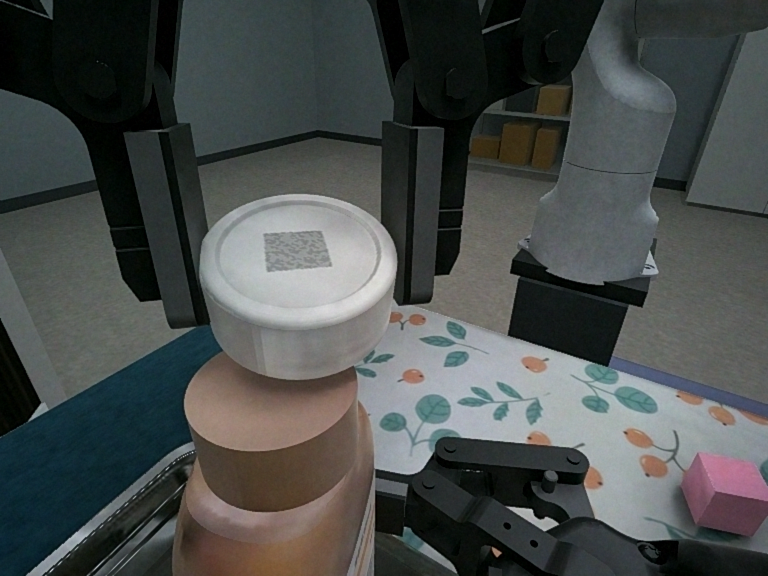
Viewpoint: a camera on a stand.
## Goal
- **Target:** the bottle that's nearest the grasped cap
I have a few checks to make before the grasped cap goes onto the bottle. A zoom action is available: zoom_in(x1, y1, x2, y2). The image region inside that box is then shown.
zoom_in(80, 110, 470, 500)
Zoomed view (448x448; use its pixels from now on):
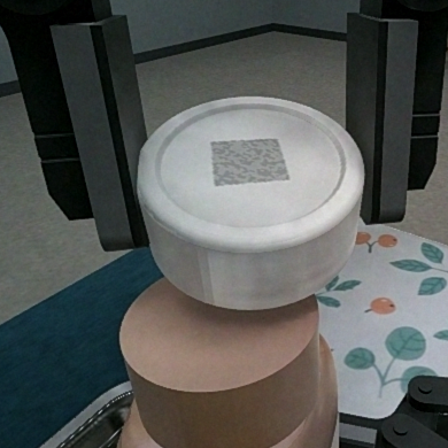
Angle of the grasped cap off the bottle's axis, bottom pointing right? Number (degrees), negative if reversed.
-1
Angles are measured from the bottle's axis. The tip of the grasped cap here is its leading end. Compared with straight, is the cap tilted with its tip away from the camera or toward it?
It's tilted with its tip away from the camera.
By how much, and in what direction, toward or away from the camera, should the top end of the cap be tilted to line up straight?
17° away from the camera
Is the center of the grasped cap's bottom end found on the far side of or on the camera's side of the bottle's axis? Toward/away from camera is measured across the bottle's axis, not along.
Far side
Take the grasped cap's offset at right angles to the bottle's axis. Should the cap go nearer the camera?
Yes
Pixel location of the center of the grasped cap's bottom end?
(256, 224)
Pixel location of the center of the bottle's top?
(222, 313)
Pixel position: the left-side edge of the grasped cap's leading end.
(149, 235)
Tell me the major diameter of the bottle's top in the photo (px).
202
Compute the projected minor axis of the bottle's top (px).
129
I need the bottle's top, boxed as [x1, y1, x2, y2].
[120, 257, 319, 391]
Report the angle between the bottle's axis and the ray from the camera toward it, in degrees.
50
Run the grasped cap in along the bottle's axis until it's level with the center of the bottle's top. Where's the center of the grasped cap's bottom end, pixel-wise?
(260, 268)
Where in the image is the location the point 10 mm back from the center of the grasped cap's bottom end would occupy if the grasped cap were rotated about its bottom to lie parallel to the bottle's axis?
(252, 180)
